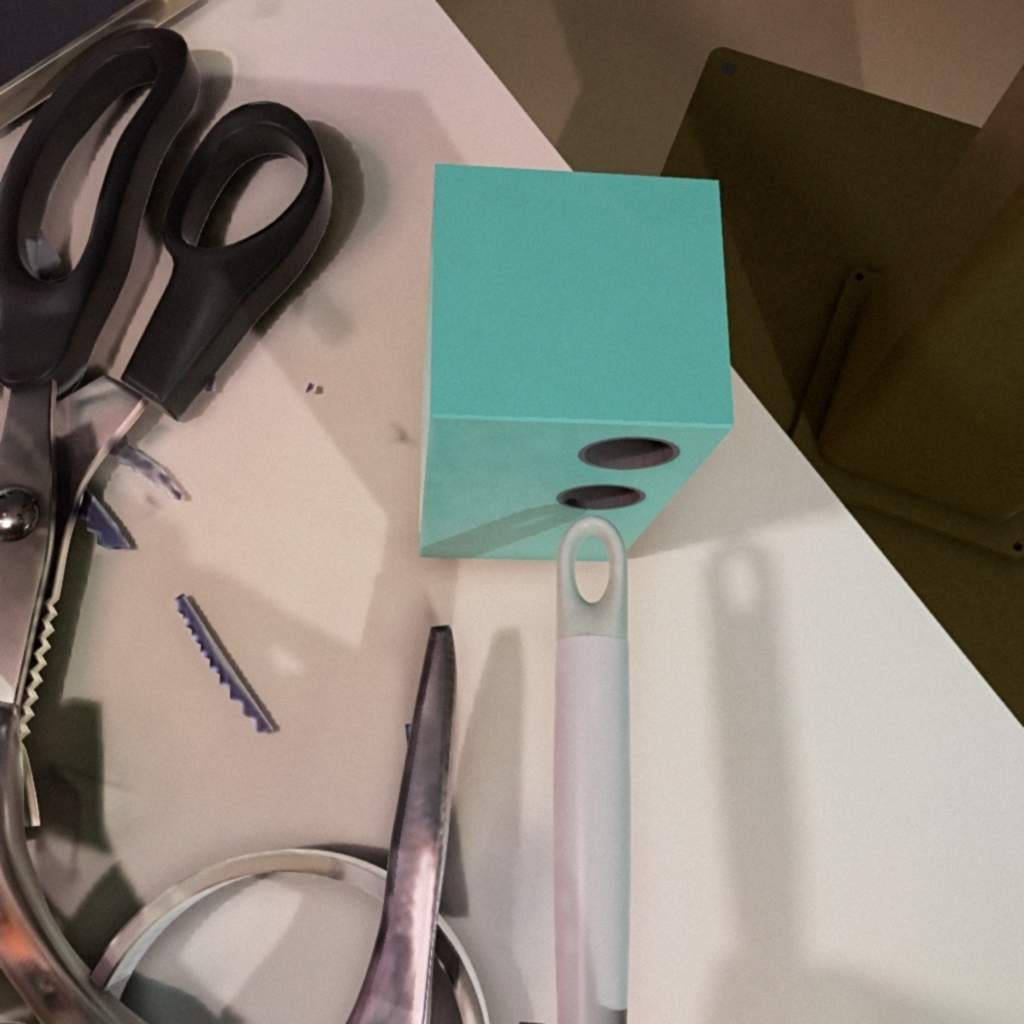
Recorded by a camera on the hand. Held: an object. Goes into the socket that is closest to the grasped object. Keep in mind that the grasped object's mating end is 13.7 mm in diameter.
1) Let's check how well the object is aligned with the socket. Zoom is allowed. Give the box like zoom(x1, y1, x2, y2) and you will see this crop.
zoom(410, 420, 820, 830)
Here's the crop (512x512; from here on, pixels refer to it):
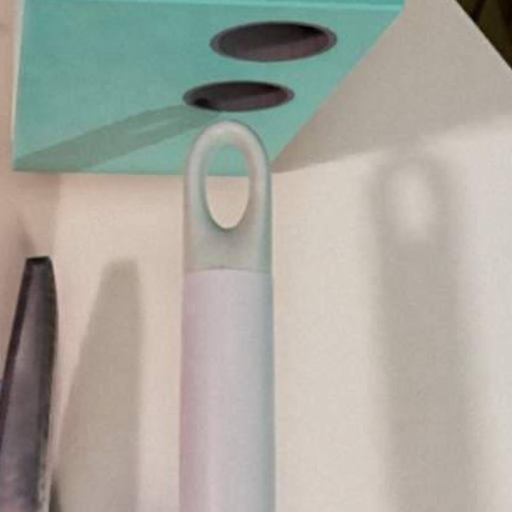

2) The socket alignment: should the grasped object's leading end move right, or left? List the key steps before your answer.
Leading end at (227, 121), socket at (238, 96)
Gap along the axis ≈ 3.8 mm
Pushed straight in, it lands at (226, 97)
Its miss has a component of 11.7 px left
Scale that way ≈ 6.48 px/mm
Offset = 11.7 / 6.48 = 1.8 mm
Answer: Right

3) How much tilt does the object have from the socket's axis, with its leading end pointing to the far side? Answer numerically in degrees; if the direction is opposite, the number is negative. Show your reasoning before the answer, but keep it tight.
If it were straight, the object would be seen about 74° from end-on
It's seen about 71° from end-on
Its rear end leans 74 - 71 = 3° to the near side, so its leading end points to the far side
Answer: 3

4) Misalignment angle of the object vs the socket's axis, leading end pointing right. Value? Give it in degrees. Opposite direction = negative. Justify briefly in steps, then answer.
Leading end at (227, 121)
50 mm back along its center line: (227, 454)
If it were straight, that would be at (235, 455)
The difference has a component of 7.0 px left
At about 7.03 px/mm, that's 7.0 / 7.03 = 1.0 mm
Its rear end leans asin(1.0 / 50) = 1° that way, so its leading end points right
Answer: 1

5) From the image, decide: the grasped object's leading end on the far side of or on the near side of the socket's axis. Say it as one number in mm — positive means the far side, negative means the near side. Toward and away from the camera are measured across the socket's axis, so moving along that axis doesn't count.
0.3

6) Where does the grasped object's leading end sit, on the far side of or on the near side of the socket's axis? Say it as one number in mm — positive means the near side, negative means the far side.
-0.3
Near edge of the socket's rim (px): (238, 82)
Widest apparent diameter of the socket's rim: 100 px
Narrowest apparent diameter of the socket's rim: 28 px
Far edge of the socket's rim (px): (238, 110)
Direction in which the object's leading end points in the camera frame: [0.02, -0.94, 0.33]
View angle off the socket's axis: 73 degrees
